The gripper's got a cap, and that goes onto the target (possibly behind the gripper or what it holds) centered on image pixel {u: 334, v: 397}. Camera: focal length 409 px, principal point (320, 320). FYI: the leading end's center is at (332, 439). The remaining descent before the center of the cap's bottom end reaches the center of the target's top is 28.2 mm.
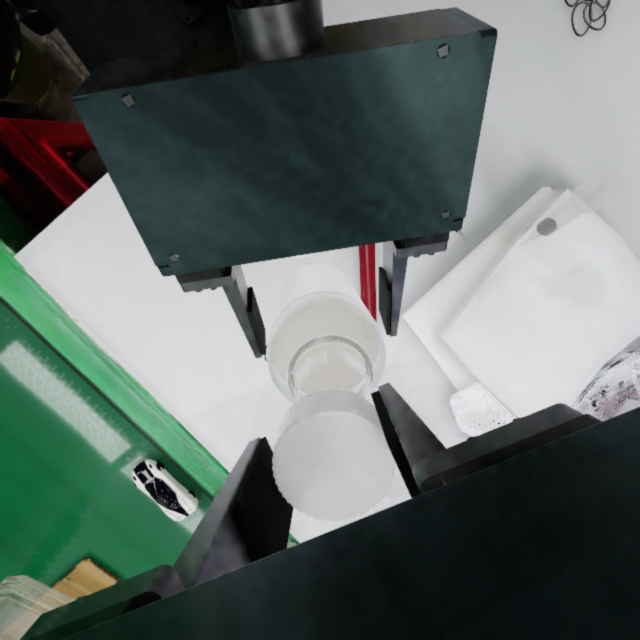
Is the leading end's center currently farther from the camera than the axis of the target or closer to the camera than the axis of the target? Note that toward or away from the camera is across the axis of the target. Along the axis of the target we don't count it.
Farther

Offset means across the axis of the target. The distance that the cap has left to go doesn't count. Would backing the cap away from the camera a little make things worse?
Yes

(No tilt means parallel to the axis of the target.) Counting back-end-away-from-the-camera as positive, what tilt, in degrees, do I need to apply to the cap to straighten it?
7 degrees

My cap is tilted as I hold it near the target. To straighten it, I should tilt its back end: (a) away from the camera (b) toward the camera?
a

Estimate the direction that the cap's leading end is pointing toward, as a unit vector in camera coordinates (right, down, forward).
[0.00, -0.16, 0.99]

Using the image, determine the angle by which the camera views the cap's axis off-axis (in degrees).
26 degrees

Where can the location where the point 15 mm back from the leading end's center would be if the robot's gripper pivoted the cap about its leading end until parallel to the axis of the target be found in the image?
(336, 465)

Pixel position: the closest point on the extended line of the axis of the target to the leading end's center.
(340, 434)

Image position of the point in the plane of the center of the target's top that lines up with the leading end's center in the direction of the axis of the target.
(327, 401)
